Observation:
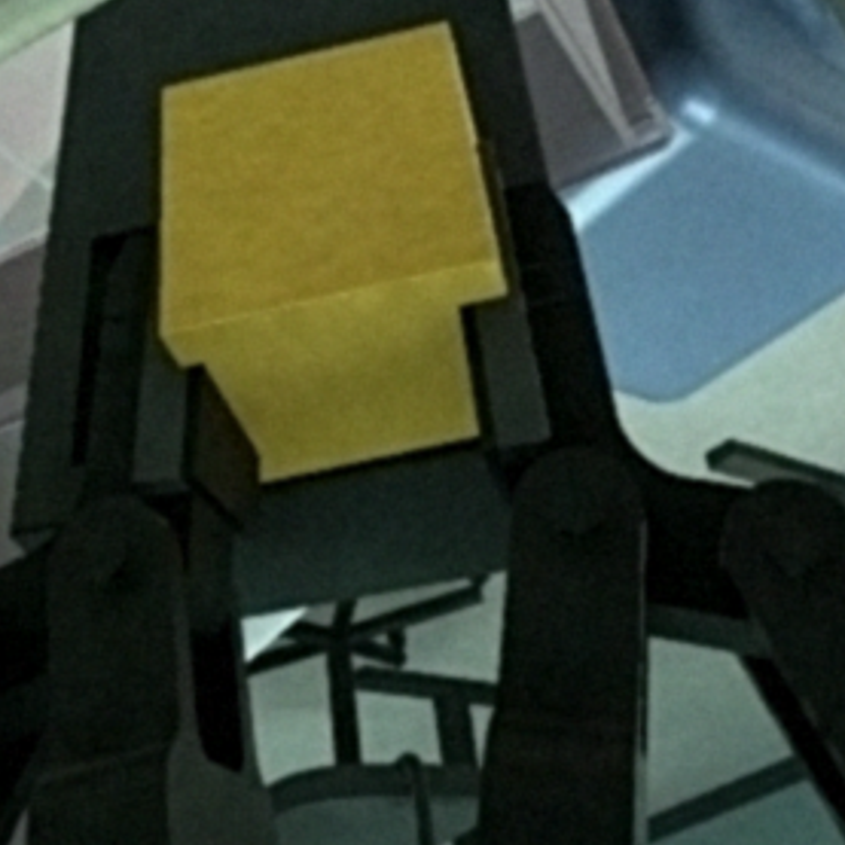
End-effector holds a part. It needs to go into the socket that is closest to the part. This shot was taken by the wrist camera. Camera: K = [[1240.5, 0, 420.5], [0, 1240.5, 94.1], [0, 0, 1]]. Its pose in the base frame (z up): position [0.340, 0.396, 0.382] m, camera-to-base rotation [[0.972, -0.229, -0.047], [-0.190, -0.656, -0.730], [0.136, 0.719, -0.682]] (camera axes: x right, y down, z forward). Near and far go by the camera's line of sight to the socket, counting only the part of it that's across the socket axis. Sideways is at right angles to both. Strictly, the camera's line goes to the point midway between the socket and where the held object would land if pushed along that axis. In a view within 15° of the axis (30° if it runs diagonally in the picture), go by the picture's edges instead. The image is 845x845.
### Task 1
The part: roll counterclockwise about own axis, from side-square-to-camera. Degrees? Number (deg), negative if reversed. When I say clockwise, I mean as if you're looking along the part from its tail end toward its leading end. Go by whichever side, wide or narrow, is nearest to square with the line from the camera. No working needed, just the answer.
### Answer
-13
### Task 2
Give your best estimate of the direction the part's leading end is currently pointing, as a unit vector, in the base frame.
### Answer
[0.00, -1.00, 0.00]
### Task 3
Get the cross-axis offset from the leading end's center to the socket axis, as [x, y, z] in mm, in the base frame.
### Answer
[-24.0, 0.0, -9.6]
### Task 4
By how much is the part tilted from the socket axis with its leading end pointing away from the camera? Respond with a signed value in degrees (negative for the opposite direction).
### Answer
0
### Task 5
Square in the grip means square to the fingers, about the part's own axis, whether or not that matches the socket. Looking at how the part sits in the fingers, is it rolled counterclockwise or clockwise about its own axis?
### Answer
Counterclockwise
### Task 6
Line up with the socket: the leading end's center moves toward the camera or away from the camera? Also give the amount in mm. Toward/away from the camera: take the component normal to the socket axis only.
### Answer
16.8 mm away
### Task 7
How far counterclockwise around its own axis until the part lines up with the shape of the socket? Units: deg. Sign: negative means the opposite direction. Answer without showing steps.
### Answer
-2
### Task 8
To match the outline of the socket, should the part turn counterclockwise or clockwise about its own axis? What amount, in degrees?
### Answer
2° clockwise
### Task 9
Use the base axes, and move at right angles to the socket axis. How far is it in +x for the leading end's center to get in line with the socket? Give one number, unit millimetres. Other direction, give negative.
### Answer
-24.0
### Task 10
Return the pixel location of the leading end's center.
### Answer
(382, 330)
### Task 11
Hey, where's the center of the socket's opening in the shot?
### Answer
(209, 318)
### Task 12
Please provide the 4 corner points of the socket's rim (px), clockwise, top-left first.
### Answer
(92, 237), (332, 188), (347, 414), (70, 467)
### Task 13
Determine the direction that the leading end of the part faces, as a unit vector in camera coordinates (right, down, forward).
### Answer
[0.19, 0.65, 0.73]
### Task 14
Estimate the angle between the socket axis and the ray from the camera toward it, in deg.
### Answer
38
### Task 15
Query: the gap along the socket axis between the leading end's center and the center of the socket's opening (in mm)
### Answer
2.5
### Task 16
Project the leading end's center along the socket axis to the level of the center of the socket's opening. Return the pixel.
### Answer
(386, 340)
